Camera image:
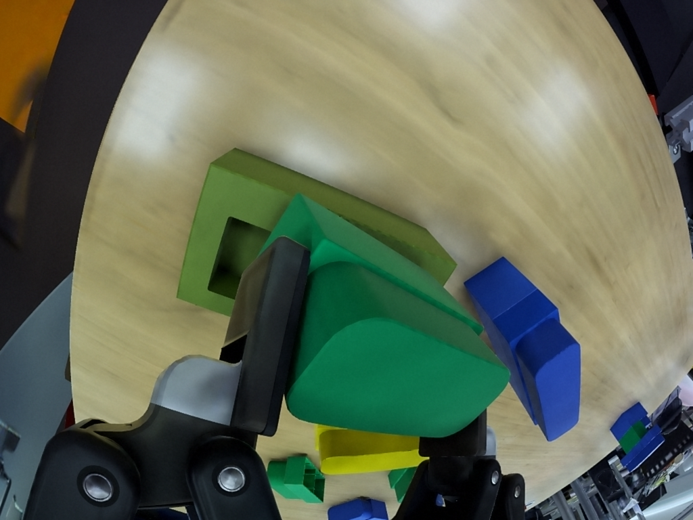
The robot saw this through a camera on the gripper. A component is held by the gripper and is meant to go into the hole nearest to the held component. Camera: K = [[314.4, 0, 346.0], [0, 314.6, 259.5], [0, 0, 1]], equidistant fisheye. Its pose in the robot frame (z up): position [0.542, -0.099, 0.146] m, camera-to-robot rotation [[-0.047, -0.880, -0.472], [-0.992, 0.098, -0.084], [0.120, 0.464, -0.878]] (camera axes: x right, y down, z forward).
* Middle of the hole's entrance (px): [295, 283]
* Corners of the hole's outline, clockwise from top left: [228, 215], [388, 275], [351, 336], [206, 290]
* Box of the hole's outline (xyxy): [206, 215, 388, 336]
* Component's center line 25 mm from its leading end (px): [372, 312]
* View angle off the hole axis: 32°
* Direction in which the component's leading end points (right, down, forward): [-0.28, -0.44, 0.85]
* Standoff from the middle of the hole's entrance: 8.7 mm
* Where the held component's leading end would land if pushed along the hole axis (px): [345, 261]

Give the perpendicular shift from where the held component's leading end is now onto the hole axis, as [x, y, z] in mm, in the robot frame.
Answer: [-7.7, 19.9, 0.0]

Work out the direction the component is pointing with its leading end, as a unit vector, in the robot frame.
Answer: [0.00, 0.16, -0.99]

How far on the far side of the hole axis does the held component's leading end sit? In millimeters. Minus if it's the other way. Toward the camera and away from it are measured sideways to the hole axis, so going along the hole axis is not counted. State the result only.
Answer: -7.8

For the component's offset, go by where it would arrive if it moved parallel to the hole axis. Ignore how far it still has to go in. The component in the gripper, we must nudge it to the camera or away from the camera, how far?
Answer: Away from the camera, 7.8 mm.

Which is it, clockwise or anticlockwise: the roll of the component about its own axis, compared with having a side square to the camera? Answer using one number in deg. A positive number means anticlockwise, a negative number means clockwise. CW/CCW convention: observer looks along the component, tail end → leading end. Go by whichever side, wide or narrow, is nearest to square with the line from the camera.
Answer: 27

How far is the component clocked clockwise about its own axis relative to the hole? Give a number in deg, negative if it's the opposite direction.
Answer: 11

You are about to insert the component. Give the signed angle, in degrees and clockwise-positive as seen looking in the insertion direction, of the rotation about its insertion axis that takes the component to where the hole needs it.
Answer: -11°

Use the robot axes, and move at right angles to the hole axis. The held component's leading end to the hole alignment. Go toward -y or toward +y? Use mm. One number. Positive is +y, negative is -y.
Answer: 19.9

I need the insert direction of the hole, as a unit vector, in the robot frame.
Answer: [0.00, 0.00, -1.00]

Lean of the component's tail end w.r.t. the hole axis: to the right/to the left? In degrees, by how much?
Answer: 9° right

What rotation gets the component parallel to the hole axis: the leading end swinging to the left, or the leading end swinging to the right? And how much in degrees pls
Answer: 9° right

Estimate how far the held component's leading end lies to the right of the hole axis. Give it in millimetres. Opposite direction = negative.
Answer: 19.8

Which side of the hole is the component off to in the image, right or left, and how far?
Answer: Right, 19.8 mm
